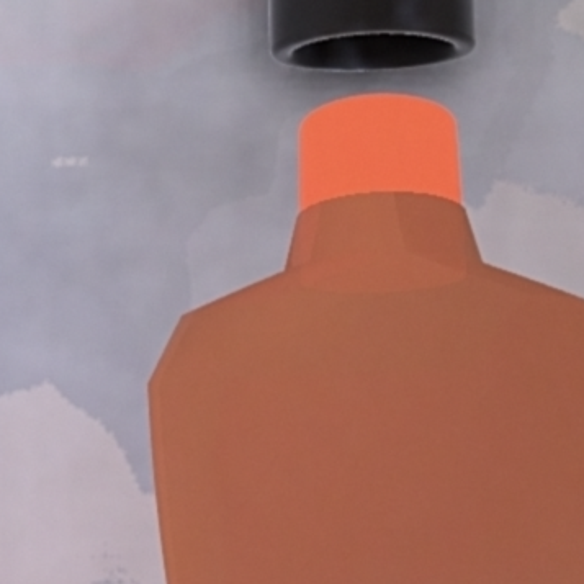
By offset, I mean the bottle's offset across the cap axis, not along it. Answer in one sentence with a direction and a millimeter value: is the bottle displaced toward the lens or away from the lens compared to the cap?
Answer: It is displaced 2.2 mm toward the lens.
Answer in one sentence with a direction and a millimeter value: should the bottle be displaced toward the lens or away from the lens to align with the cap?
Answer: It should be displaced 2.2 mm away from the lens.
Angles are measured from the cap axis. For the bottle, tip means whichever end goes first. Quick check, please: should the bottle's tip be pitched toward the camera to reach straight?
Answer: Yes
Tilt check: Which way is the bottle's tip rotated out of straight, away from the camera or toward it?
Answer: The tip is rotated 19.8° away from the camera.
